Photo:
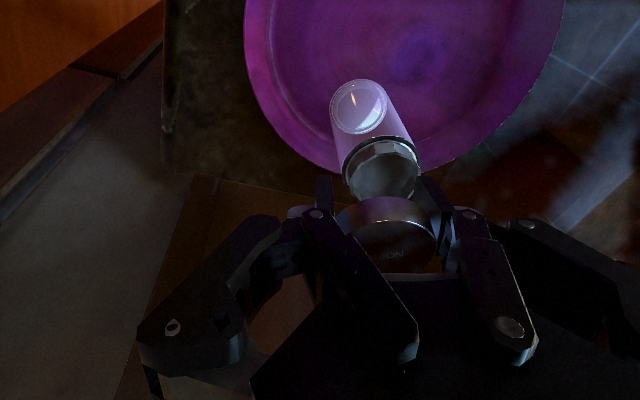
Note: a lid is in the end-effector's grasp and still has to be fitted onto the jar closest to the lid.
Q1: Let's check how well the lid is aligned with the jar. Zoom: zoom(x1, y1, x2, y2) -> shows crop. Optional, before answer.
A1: zoom(220, 60, 440, 280)
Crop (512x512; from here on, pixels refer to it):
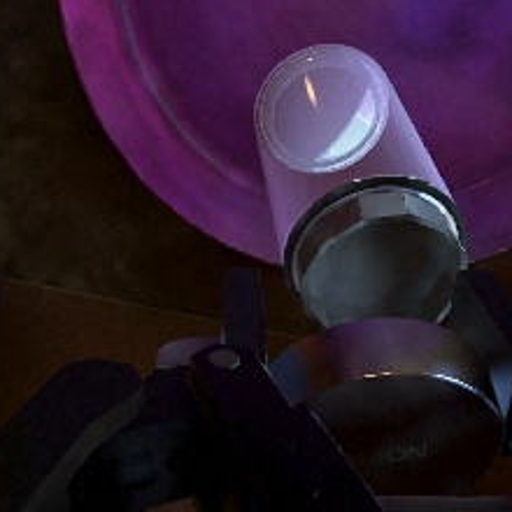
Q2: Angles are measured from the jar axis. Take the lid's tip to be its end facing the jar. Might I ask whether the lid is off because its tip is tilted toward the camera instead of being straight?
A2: Yes
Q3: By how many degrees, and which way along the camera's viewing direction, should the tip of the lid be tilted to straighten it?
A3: 4° away from the camera
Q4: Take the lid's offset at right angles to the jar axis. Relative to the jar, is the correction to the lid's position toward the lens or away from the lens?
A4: Away from the lens
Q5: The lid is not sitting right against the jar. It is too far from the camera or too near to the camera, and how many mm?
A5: Too near to the camera, by 5.0 mm.
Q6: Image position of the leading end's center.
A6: [370, 399]
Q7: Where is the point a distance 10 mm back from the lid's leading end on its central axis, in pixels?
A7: [378, 442]
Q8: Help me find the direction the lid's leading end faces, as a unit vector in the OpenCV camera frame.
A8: [-0.02, -0.71, 0.70]
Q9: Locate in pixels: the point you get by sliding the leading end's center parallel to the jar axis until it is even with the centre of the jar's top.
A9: [337, 282]
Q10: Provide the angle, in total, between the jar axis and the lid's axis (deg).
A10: 6 deg
